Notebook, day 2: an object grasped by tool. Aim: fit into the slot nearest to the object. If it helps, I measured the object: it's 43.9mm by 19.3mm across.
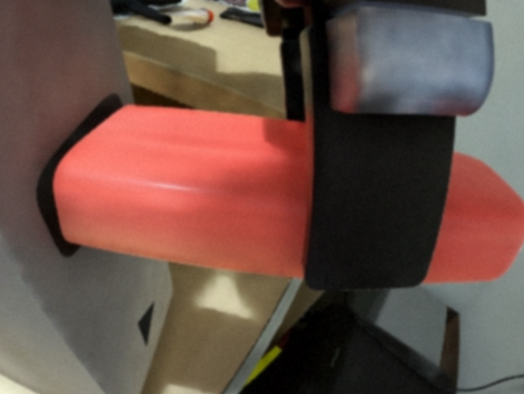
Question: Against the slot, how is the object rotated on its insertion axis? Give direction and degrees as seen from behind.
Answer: Clockwise 7.7°
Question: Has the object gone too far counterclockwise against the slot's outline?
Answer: No
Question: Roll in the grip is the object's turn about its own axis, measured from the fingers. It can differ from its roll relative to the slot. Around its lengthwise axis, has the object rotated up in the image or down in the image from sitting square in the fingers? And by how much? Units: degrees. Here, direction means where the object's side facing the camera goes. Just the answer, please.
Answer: down, 7.4°
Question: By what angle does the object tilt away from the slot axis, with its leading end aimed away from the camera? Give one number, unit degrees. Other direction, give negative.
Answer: -2.9
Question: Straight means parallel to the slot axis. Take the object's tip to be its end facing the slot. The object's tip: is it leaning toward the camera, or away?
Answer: toward
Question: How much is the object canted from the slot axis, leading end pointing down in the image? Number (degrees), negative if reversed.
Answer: -6.4
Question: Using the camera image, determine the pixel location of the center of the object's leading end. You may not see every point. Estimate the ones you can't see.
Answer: (103,162)
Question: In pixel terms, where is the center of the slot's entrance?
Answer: (95,163)
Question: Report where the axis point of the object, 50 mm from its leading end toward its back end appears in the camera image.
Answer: (324,187)
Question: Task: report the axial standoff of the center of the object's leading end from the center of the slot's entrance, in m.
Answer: 0.002 m
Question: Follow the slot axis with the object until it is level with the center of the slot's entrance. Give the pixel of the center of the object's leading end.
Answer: (95,162)
